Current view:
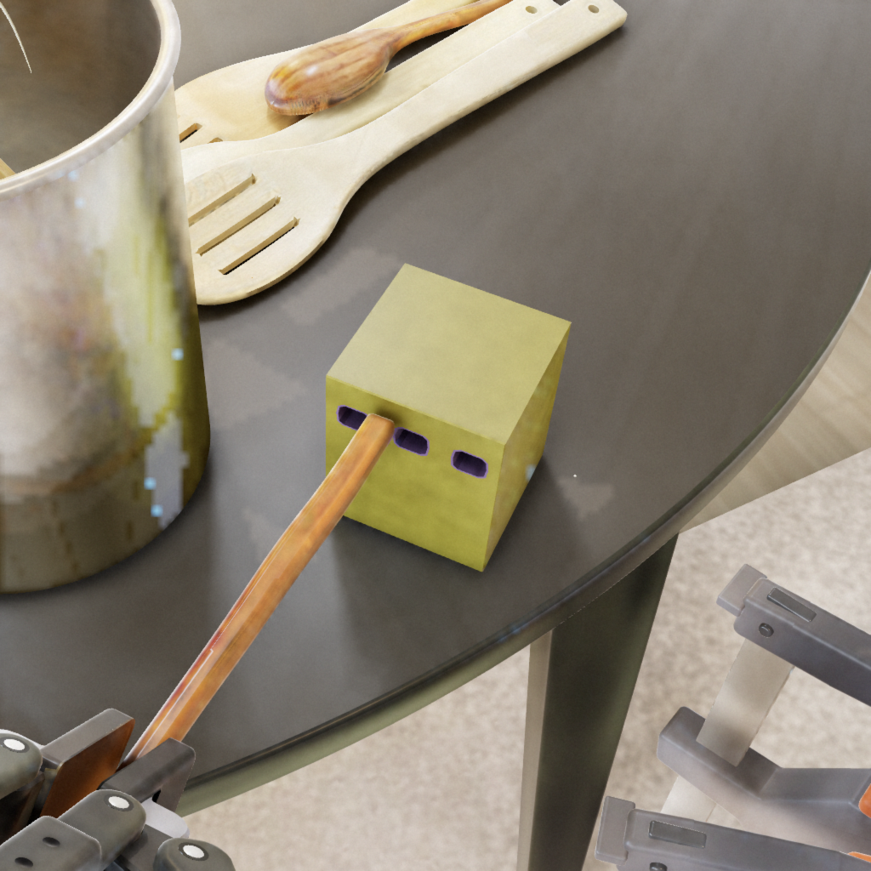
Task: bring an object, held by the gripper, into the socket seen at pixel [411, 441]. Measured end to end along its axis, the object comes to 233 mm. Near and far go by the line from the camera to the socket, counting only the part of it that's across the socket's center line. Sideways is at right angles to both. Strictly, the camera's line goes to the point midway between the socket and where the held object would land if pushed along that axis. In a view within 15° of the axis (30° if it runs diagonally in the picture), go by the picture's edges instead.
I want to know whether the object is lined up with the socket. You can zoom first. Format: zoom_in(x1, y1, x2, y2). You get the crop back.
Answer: zoom_in(290, 370, 450, 530)
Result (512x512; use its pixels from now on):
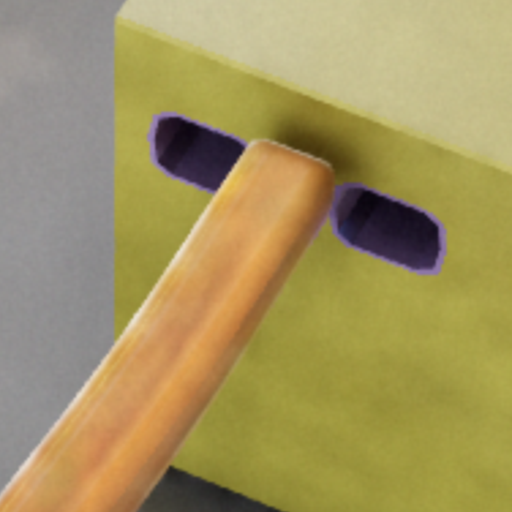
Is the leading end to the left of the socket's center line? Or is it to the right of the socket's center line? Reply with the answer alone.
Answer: Left
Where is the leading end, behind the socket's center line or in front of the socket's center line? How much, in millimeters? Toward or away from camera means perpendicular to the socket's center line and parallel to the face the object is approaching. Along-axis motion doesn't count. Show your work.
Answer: Leading end at (295, 169), socket at (387, 228)
Gap along the axis ≈ 2.5 mm
Pushed straight in, it lands at (307, 151)
Its miss has a component of 23.0 px toward the viewer
Scale that way ≈ 6.3 px/mm
Offset = 23.0 / 6.3 = 3.7 mm
Final answer: 3.7 mm in front
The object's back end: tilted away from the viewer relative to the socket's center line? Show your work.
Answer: If it were straight, the object would be seen about 53° from end-on
It's seen about 47° from end-on
Its back end leans 53 - 47 = 6° toward the viewer, so its leading end points away from the viewer
Final answer: No
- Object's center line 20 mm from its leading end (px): (205, 303)
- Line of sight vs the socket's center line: 53°
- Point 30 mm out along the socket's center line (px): (250, 454)
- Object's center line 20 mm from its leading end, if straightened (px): (201, 317)
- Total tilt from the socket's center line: 6°
